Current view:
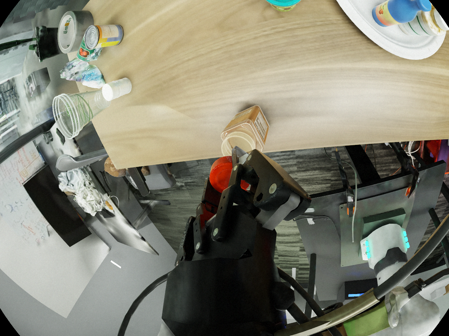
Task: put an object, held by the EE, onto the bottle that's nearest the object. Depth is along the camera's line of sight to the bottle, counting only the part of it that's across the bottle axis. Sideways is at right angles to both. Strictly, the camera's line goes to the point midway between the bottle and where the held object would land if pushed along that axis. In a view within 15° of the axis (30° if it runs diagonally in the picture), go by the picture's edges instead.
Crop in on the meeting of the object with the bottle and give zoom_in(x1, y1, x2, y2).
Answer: zoom_in(180, 90, 280, 190)
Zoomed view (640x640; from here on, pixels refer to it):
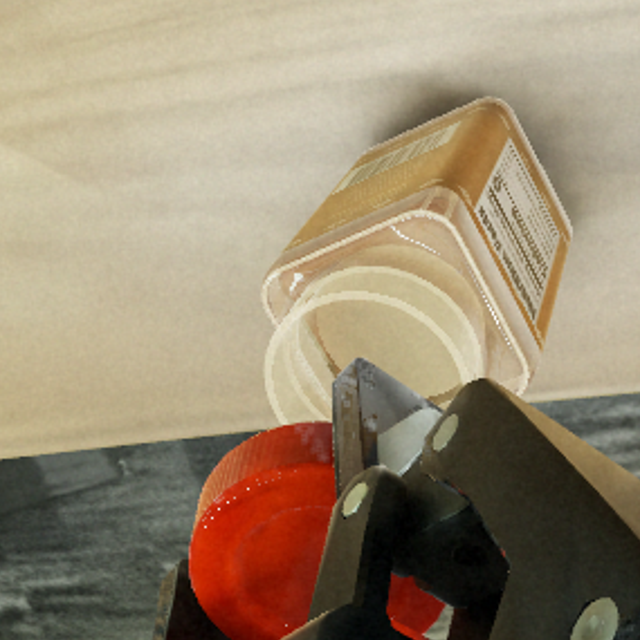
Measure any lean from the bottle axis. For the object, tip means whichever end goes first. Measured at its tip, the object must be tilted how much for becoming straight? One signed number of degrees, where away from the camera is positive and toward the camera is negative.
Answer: -6°
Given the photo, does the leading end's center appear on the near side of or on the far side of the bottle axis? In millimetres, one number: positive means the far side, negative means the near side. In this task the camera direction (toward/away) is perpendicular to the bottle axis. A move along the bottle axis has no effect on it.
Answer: 20.8
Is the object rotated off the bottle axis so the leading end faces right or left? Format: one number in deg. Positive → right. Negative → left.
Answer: -13
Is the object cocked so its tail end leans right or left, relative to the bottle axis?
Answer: right
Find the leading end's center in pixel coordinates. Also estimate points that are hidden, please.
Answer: (324, 526)
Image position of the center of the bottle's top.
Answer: (366, 388)
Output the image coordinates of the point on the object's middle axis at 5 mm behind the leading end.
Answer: (323, 543)
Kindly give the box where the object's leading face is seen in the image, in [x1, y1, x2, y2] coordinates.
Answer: [197, 420, 450, 620]
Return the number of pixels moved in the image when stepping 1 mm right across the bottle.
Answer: 5.8
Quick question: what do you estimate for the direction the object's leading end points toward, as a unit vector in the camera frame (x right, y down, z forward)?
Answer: [0.06, -0.57, 0.82]
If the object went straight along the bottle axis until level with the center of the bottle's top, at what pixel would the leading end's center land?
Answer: (344, 484)
